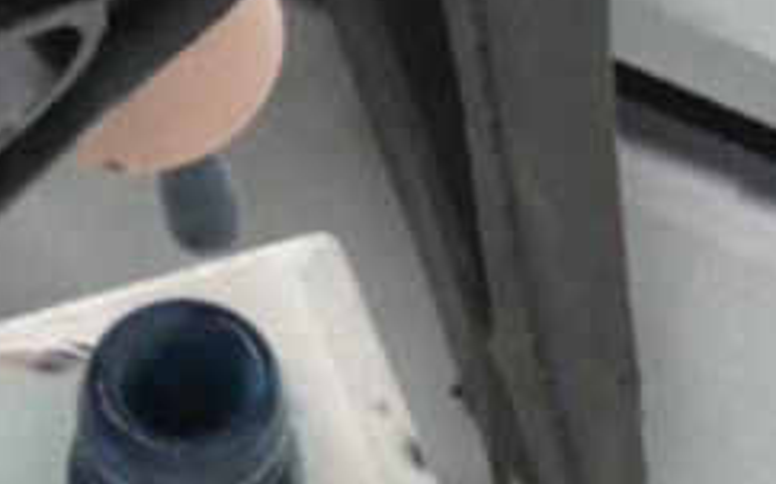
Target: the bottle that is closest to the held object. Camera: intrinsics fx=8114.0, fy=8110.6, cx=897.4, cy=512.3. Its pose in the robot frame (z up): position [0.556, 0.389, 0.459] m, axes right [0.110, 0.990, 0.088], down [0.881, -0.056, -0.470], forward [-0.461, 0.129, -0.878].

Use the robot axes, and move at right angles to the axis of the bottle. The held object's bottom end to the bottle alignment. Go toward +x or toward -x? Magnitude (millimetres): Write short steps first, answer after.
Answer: Move to the right ≈ -1.3 mm, along [0.09, 1.00, 0.00]
Move further from the camera ≈ -2.5 mm, along [-1.00, 0.09, 0.00]
x: -1.3 × 0.09 + -2.5 × -1.0 = 2.4 mm
Final answer: +x, 2.4 mm

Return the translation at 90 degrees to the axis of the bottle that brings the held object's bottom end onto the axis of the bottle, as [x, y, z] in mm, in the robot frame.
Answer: [2.4, -1.5, 0.0]

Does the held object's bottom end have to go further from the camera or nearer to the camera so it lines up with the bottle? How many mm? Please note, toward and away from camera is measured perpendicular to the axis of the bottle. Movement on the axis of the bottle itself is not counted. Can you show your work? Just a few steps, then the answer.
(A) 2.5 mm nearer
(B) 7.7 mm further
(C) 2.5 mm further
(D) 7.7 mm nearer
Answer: Lower end at (208, 230), bottle at (183, 376)
Gap along the axis ≈ 12.8 mm
Pushed straight in, it lands at (205, 339)
Its miss has a component of 37.1 px further from the camera
Scale that way ≈ 14.9 px/mm
Offset = 37.1 / 14.9 = 2.5 mm
Final answer: A

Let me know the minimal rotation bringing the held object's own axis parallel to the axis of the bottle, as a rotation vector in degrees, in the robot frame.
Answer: [-9, -5, 0]

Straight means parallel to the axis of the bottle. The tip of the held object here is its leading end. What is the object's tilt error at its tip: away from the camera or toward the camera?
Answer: The tip is off by 6° away from the camera.

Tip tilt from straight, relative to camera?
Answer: 6° away from the camera.
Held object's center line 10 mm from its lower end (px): (182, 158)
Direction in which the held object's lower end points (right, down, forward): [0.07, 0.37, 0.93]
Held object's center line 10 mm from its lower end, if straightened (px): (211, 141)
